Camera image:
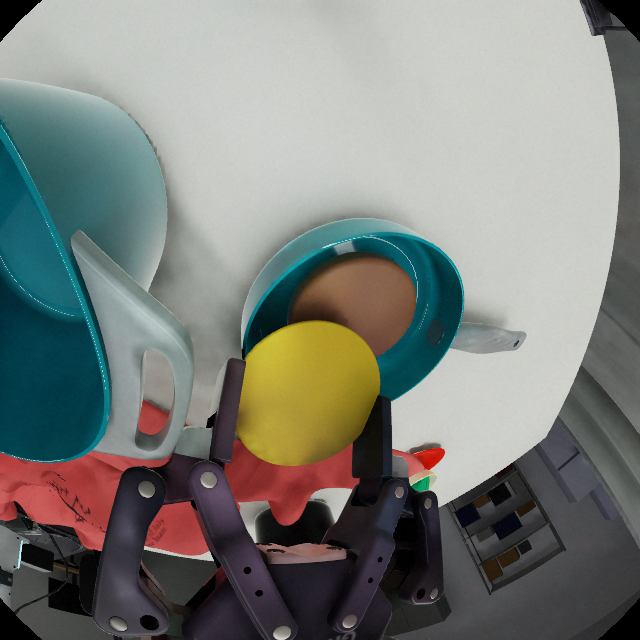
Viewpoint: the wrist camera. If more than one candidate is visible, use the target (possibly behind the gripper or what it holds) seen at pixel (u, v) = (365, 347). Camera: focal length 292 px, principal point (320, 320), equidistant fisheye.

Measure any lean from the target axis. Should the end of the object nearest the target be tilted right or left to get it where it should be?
right

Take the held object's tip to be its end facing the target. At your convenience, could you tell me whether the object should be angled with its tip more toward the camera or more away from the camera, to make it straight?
Toward

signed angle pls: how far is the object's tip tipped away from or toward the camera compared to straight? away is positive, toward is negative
+23°

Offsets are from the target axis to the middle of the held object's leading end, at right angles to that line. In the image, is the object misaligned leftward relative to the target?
Yes

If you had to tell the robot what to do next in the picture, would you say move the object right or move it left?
I'd say move it right.
